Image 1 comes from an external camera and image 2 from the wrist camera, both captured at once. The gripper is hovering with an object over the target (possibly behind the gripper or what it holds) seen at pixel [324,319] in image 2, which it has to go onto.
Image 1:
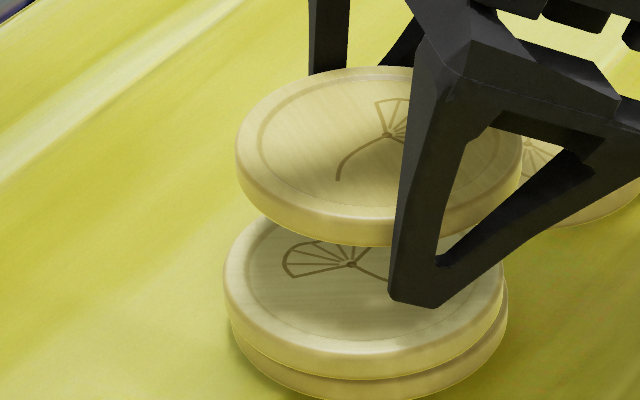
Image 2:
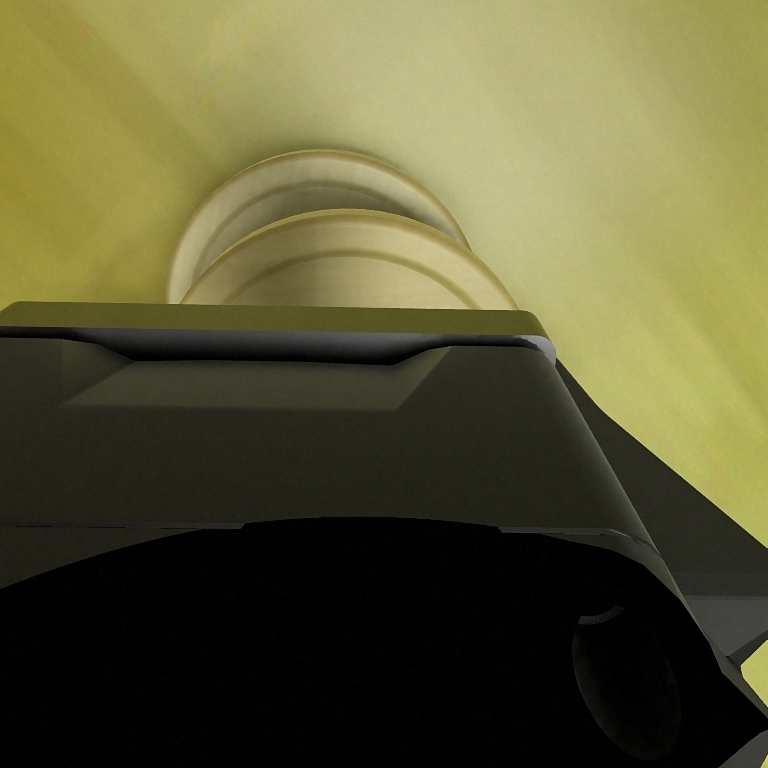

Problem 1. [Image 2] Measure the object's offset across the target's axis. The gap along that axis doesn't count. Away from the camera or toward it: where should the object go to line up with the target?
Toward it
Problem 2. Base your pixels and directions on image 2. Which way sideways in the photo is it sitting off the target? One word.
right
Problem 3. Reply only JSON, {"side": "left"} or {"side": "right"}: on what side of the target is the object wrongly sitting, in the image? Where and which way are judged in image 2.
{"side": "right"}
